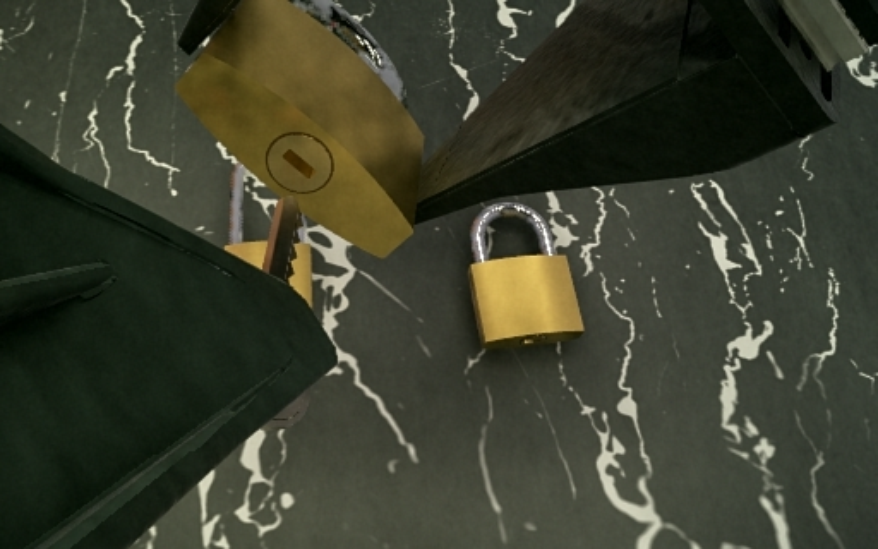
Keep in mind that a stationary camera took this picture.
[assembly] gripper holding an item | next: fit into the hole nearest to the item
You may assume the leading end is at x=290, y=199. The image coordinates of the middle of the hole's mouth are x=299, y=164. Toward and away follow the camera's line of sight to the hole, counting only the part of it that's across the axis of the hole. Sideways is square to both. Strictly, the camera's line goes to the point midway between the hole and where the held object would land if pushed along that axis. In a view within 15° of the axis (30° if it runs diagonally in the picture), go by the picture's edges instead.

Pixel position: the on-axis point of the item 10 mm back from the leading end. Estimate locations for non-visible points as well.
x=281, y=243

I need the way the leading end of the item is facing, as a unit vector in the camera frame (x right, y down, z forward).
[0.02, -0.74, 0.68]

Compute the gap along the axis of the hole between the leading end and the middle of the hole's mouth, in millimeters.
11

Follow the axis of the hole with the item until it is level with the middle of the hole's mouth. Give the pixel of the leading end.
x=301, y=166

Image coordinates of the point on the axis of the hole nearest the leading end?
x=287, y=196

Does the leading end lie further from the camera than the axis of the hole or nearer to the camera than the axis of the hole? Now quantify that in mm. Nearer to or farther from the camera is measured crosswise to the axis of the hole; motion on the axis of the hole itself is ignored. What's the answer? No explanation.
0 mm

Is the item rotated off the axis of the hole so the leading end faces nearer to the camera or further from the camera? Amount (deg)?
11 degrees nearer

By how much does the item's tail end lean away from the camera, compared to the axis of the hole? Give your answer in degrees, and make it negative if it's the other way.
+11

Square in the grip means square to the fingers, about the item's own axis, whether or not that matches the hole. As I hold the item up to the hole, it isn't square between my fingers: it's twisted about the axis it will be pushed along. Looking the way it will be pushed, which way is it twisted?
Clockwise

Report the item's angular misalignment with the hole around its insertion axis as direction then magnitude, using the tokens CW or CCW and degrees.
CW 10

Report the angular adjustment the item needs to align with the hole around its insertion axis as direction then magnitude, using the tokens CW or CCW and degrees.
CCW 10

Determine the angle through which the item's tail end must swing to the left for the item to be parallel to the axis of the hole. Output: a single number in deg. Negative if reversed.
+5

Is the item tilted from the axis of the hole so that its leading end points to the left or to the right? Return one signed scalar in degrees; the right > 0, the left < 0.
-5
